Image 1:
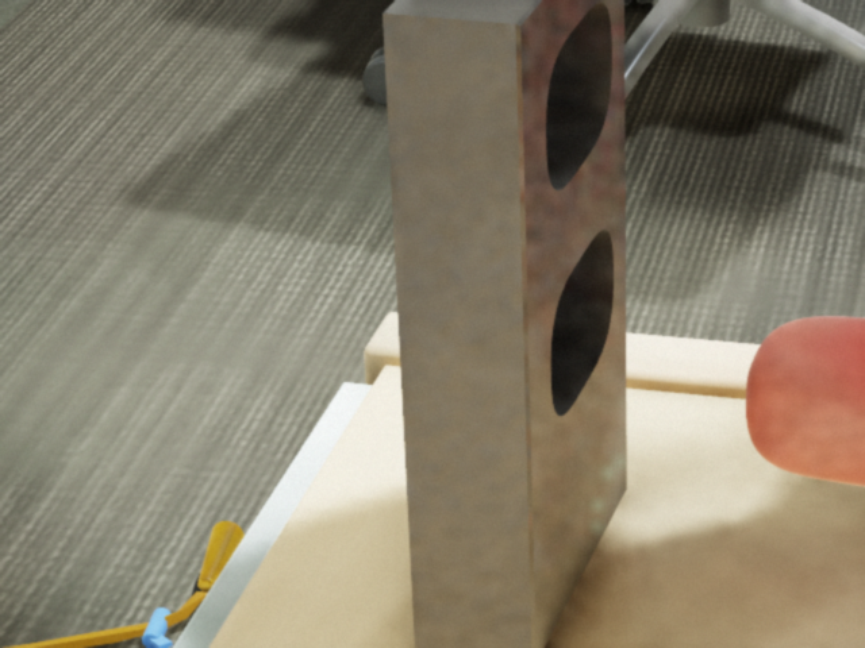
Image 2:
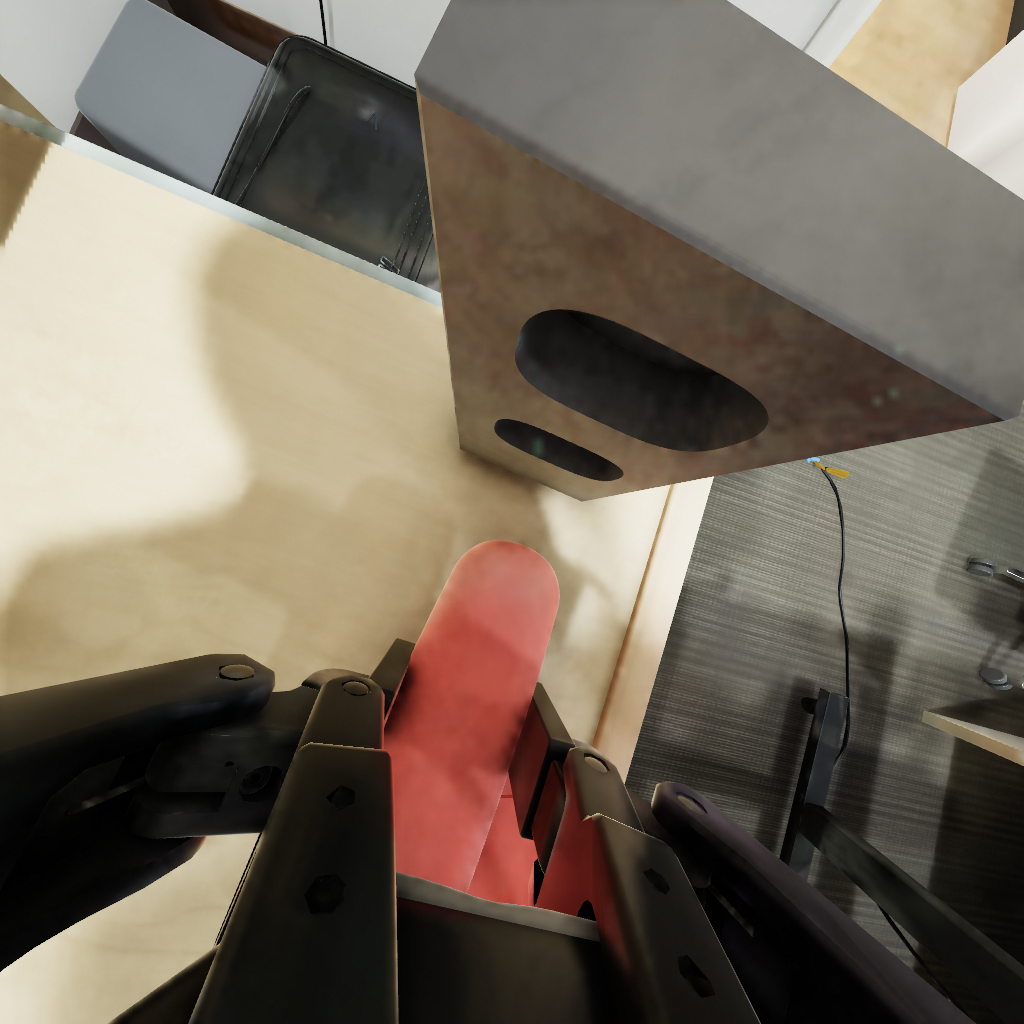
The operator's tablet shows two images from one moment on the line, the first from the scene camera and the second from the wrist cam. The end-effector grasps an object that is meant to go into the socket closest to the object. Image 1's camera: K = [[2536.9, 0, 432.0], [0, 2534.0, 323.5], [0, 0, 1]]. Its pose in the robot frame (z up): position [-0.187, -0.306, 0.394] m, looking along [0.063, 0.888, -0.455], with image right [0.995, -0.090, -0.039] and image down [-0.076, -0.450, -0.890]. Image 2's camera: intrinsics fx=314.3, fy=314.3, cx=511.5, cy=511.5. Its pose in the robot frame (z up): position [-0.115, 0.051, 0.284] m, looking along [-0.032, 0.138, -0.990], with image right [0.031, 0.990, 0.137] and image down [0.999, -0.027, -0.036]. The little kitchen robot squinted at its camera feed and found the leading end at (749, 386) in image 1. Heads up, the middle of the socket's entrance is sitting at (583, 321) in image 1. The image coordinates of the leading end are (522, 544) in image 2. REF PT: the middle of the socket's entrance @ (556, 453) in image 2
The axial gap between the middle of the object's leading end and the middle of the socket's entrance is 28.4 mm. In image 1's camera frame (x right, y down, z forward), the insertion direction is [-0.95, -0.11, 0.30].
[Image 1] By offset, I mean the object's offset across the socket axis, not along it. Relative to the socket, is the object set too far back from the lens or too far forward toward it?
Too far back from the lens, 6.9 mm.

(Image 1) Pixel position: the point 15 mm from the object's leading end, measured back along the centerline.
(836, 396)

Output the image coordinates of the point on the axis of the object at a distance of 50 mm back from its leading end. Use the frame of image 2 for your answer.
(462, 699)

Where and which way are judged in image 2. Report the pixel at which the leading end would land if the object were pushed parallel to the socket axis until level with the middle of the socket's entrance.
(554, 462)

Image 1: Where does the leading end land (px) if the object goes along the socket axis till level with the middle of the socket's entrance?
(587, 366)

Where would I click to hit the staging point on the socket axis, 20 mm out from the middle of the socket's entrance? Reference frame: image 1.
(697, 334)

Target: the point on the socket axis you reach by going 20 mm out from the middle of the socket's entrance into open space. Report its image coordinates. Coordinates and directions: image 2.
(531, 516)

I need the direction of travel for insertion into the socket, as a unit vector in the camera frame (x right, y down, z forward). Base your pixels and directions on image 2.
[0.37, -0.92, 0.09]
